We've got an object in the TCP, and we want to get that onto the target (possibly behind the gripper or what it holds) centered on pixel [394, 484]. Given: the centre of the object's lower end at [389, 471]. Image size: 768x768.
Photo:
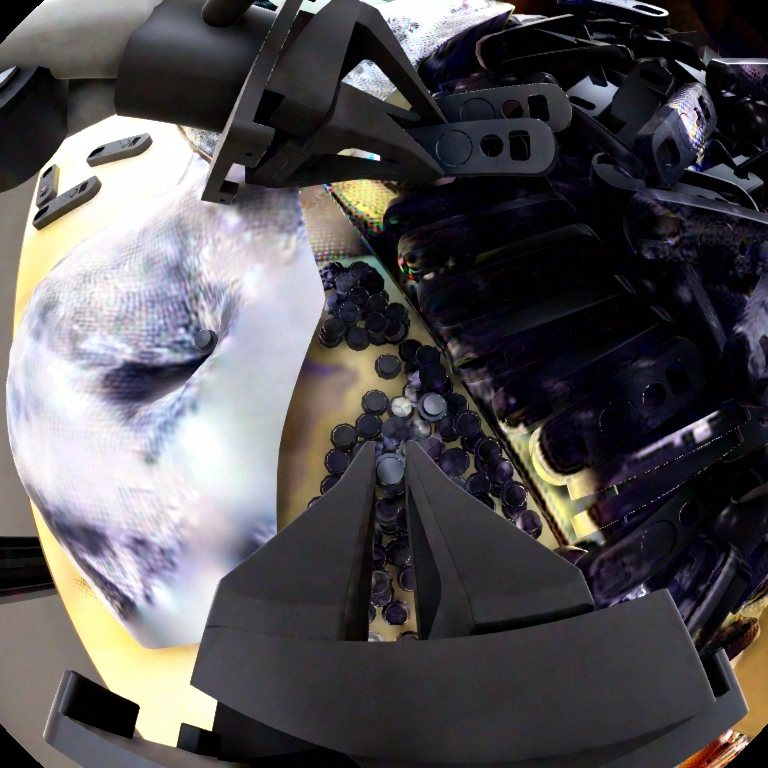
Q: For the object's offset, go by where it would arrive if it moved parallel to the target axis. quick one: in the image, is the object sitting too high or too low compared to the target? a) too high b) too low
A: a
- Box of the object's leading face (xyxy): [371, 453, 408, 490]
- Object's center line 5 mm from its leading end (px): [390, 470]
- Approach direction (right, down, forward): [-0.03, 0.30, 0.95]
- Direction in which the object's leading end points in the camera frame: [-0.02, 0.32, 0.95]
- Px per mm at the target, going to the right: 2.3
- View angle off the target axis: 4°
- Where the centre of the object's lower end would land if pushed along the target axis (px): [387, 475]
